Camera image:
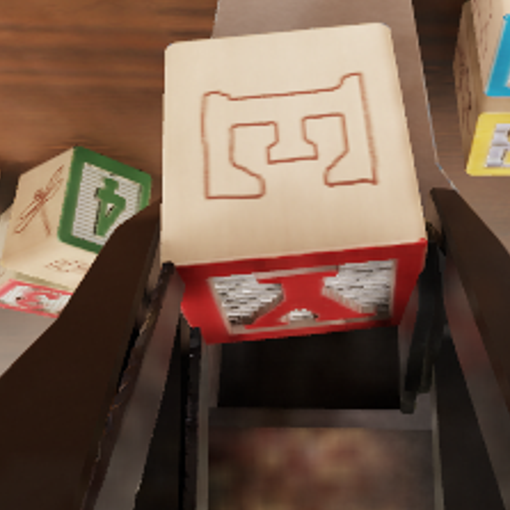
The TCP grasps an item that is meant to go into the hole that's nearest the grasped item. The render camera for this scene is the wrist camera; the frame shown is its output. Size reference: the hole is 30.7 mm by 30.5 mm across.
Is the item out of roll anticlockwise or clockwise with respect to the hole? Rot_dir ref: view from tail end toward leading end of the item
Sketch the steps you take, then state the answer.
Across its leading end, its midline runs from x=198, y=239 to x=399, y=219
Matched to the hole, that would run from x=198, y=229 to x=400, y=229
So it's rolled about 6° anticlockwise
=> Anticlockwise

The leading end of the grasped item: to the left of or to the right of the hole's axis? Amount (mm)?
Left, 0.3 mm

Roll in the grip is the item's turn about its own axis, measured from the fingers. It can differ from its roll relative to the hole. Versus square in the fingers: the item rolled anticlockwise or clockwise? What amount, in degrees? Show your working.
Across its leading end, its midline runs from x=198, y=239 to x=399, y=219
Square in the fingers, that would run from x=198, y=230 to x=400, y=229
So it's rolled about 6° anticlockwise
=> Anticlockwise, 6°

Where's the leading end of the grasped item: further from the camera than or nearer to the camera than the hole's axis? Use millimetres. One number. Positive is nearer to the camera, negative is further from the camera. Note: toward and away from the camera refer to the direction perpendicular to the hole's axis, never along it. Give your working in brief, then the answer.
Leading end at x=298, y=229, hole at x=309, y=296
Gap along the axis ≈ 10.0 mm
Pushed straight in, it lands at x=302, y=254
Its miss has a component of 42.9 px further from the camera
Scale that way ≈ 6.55 px/mm
Offset = 42.9 / 6.55 = 6.5 mm
=> -6.5

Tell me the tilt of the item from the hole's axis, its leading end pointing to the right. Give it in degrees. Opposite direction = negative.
0

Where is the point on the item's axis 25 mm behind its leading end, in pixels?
x=287, y=150

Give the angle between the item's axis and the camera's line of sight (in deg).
22°

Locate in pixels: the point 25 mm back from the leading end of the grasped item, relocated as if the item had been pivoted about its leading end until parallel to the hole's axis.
x=288, y=152
